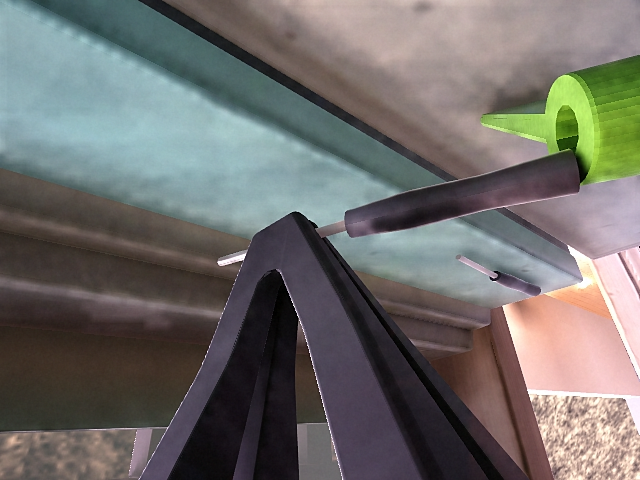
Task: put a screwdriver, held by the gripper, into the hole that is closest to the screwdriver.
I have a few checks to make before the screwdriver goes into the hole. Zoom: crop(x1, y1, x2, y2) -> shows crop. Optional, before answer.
crop(310, 20, 630, 340)
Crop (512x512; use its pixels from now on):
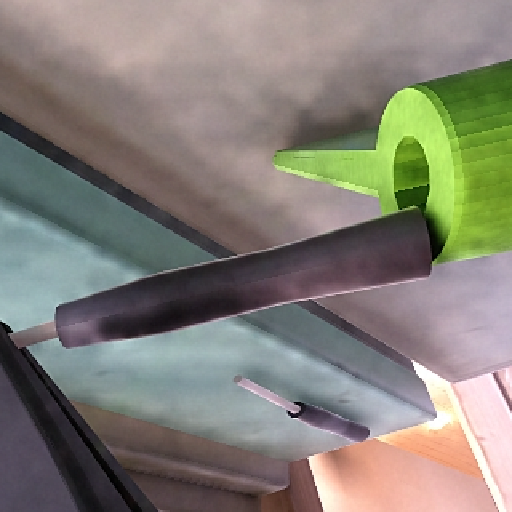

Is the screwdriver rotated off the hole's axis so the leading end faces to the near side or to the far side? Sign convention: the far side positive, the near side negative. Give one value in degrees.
-10

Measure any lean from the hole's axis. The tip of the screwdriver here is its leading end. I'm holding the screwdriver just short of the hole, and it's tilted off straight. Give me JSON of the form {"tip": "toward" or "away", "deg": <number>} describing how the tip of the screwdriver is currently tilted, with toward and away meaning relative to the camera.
{"tip": "toward", "deg": 10}

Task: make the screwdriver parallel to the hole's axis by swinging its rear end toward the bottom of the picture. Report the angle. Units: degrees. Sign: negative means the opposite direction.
-1

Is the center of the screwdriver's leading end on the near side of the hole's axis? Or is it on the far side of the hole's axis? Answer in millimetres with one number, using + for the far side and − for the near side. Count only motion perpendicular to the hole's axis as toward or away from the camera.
-2

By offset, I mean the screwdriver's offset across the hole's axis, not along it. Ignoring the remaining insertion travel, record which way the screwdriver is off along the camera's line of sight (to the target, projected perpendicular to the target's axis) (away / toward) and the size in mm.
Toward, 2 mm

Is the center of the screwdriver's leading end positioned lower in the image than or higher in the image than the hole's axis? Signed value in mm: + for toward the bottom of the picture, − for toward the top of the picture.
6

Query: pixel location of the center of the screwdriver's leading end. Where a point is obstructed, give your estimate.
(420, 242)

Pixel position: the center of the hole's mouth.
(410, 179)

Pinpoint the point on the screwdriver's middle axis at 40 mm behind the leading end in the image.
(56, 316)

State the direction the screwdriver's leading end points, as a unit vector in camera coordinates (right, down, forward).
[0.89, -0.16, -0.43]

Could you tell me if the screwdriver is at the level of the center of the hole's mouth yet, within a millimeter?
yes

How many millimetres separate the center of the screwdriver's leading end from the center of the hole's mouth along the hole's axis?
1 mm

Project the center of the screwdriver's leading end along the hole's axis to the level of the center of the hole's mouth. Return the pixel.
(429, 240)

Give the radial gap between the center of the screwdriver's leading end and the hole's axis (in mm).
7 mm
